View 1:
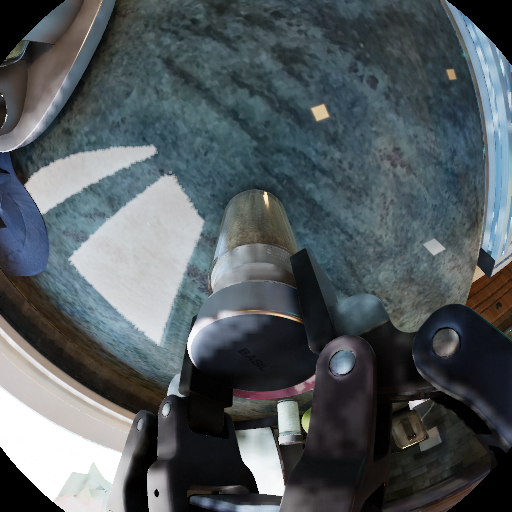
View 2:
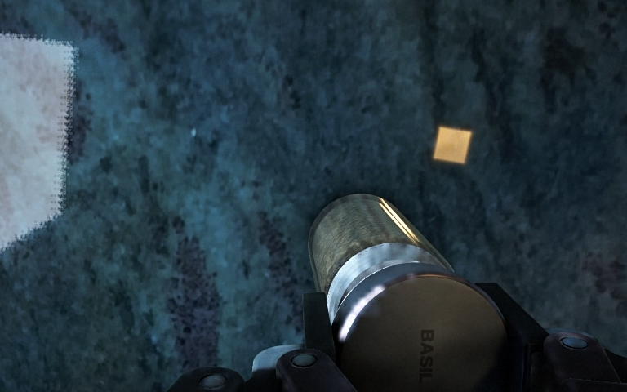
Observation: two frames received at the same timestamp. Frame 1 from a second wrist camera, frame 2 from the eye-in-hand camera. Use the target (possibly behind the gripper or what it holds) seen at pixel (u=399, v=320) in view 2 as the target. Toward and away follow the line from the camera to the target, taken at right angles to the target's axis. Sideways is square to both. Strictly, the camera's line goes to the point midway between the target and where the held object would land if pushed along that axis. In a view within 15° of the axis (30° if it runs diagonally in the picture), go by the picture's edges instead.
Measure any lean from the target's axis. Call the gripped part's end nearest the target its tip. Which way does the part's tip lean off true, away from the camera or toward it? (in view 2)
Away
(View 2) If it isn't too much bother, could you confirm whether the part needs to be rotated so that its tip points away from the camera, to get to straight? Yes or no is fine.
No
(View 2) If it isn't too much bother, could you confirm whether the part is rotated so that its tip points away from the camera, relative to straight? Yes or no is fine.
Yes
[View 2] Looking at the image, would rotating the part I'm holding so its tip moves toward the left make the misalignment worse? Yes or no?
Yes
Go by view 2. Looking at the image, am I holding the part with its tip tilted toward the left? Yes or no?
Yes
